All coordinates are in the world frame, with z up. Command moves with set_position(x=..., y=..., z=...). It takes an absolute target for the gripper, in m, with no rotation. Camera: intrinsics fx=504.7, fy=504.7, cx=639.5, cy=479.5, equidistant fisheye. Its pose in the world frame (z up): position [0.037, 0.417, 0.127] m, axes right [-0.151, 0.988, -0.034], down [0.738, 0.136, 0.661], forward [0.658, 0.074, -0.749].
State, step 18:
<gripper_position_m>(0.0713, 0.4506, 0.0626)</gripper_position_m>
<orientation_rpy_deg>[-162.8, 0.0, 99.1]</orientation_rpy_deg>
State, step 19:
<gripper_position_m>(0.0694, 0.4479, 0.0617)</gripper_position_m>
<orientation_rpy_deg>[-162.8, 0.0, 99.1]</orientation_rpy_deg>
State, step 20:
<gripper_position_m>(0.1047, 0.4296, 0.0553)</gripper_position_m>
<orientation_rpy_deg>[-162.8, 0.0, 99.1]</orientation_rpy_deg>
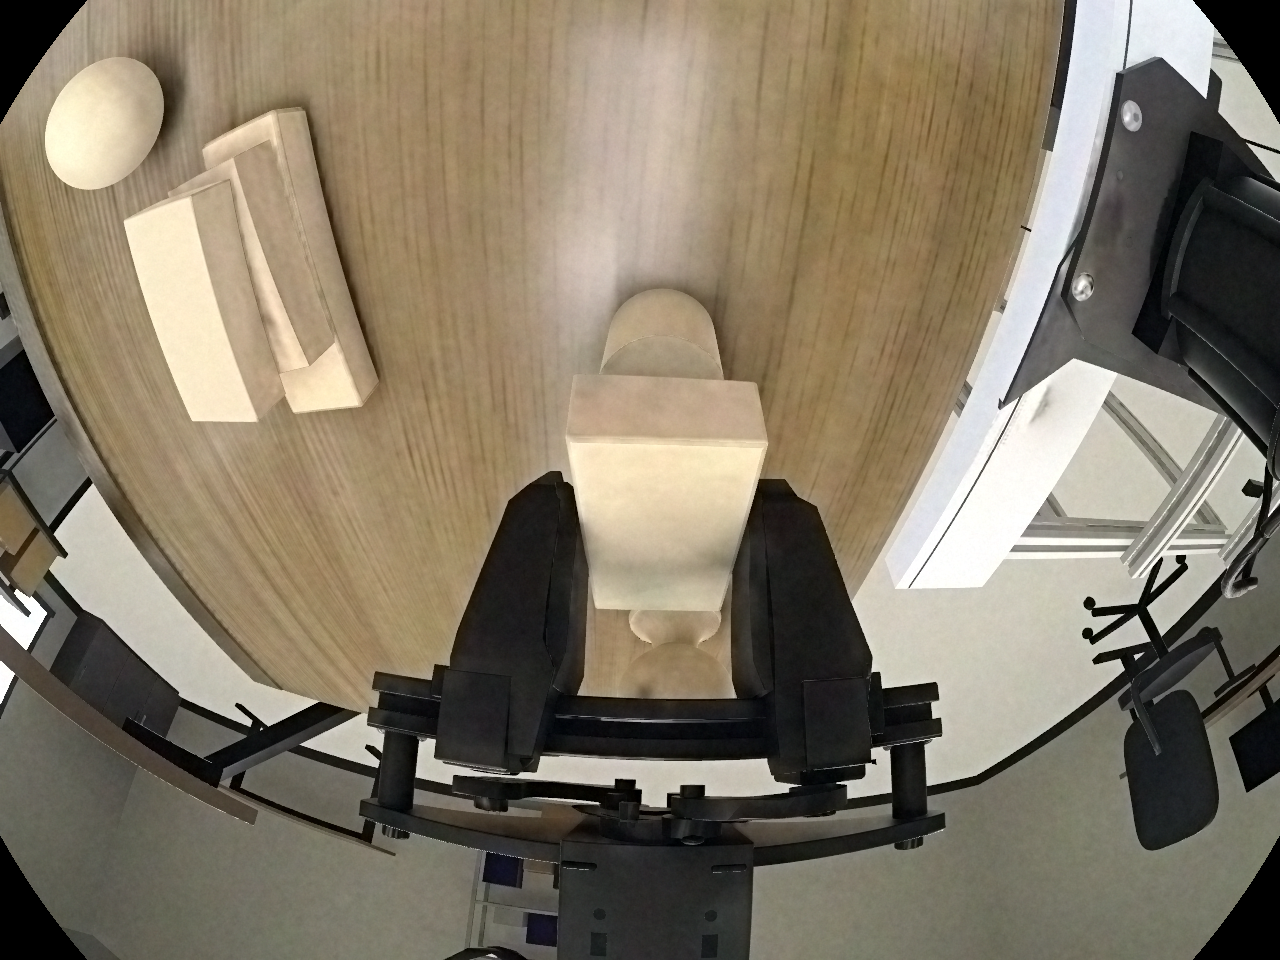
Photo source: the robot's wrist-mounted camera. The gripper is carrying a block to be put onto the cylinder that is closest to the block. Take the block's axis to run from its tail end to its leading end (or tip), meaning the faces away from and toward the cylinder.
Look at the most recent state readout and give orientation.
[-162.8, 0.0, 99.1]

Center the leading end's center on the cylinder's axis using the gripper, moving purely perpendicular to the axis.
set_position(x=0.0948, y=0.4275, z=0.0553)

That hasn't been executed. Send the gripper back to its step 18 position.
set_position(x=0.0713, y=0.4506, z=0.0626)

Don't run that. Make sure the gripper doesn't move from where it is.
set_position(x=0.1047, y=0.4296, z=0.0553)
